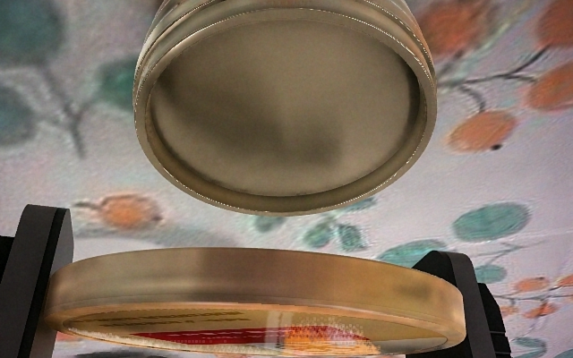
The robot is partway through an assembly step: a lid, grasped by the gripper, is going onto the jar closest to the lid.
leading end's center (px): (259, 300)
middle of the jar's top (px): (286, 136)
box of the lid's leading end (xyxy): [52, 246, 462, 327]
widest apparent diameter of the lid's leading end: 411 px
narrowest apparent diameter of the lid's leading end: 79 px
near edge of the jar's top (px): (287, 7)
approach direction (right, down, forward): [-0.03, -0.80, 0.60]
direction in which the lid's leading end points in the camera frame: [0.03, -0.92, 0.40]
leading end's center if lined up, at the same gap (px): (294, 298)
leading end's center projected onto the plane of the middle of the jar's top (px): (258, 138)

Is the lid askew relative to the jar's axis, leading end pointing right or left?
right

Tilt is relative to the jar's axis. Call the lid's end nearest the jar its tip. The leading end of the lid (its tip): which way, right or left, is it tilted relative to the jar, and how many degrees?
Right, 4°

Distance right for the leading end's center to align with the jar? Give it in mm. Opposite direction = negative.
+6.8

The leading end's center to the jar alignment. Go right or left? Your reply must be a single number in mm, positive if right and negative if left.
+6.8

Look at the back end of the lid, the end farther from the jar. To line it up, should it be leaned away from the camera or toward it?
Toward it

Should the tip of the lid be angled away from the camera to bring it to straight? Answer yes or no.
yes
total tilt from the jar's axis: 14°
